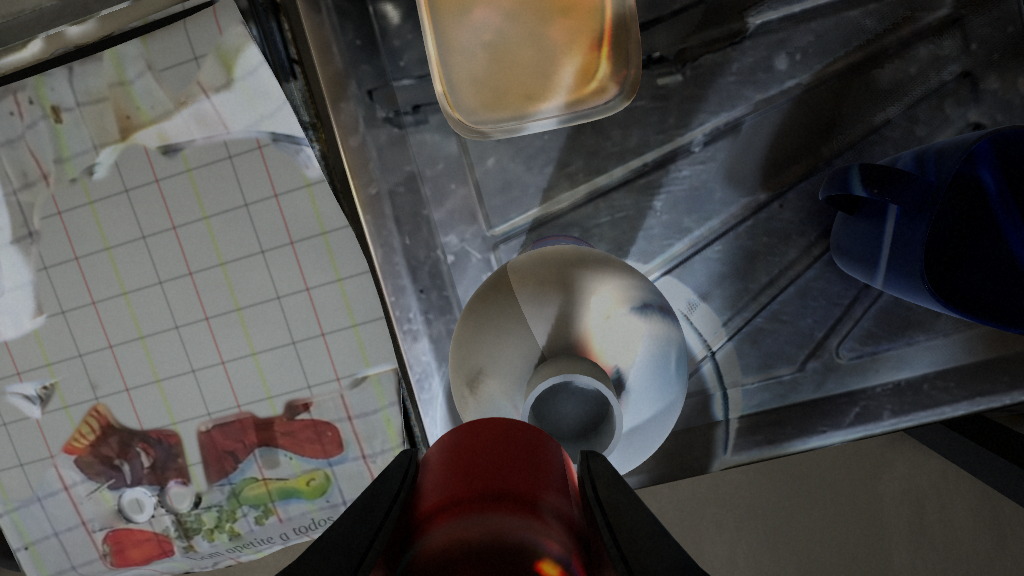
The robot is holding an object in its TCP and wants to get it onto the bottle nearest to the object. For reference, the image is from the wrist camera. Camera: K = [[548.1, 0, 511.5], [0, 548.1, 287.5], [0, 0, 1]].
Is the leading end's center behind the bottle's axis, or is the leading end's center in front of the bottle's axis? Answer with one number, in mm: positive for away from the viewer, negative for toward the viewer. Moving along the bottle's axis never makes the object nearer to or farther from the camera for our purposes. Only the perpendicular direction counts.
2.0
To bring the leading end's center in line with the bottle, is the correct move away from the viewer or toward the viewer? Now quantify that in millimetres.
2.0 mm toward
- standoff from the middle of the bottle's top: 27.2 mm
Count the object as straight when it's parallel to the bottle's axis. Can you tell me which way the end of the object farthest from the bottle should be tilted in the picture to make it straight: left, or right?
Left
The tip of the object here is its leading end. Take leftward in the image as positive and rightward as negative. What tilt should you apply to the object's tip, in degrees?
-5°
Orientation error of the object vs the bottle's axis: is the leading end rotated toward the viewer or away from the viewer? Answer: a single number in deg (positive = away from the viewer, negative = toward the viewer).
-5
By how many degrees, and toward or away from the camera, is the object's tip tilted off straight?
5 degrees, toward the camera.
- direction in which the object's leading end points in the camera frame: [-0.01, -0.22, 0.97]
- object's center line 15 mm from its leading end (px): [494, 547]
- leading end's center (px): [496, 487]
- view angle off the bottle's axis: 22°
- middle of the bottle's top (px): [571, 423]
